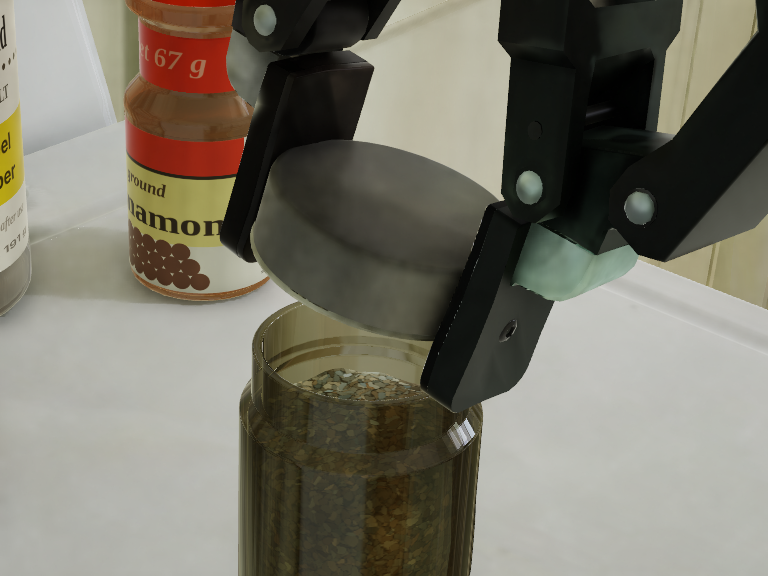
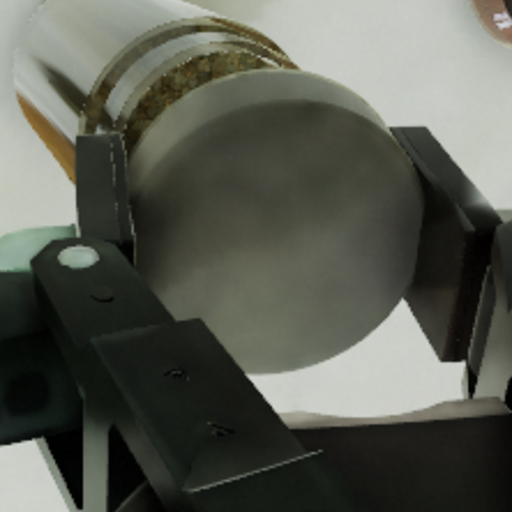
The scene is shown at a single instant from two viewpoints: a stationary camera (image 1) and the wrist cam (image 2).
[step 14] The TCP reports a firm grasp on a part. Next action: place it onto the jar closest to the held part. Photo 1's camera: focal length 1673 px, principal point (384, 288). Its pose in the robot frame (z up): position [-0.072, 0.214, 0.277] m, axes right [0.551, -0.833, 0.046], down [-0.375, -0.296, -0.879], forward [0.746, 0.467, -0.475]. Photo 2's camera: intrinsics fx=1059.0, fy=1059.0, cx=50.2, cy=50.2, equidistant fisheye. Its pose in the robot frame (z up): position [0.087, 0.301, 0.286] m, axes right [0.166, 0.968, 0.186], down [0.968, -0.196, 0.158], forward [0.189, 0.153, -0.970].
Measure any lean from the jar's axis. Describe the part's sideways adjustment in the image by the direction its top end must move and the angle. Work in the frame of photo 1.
Left, 13°

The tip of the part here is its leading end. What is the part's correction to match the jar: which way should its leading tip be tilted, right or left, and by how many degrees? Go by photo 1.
Right, 13 degrees

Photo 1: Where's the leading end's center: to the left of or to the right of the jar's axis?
Right

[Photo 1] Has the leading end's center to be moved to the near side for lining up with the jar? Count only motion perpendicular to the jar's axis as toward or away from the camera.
Yes
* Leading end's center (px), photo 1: (376, 268)
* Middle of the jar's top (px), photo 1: (363, 345)
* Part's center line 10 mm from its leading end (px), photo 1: (392, 218)
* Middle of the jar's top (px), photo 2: (224, 160)
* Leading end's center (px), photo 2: (262, 207)
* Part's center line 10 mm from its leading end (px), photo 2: (274, 237)
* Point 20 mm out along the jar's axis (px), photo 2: (270, 194)
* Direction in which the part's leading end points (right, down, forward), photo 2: [0.00, -0.31, 0.95]
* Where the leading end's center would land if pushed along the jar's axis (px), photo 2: (232, 184)
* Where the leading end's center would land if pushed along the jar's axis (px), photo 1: (373, 333)

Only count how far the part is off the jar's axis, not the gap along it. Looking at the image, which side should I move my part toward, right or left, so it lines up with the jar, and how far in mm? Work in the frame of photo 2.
Left, 1.7 mm

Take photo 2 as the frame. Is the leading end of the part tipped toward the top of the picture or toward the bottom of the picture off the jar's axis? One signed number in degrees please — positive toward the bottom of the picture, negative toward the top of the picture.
-9

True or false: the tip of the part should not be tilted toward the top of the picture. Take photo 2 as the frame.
True
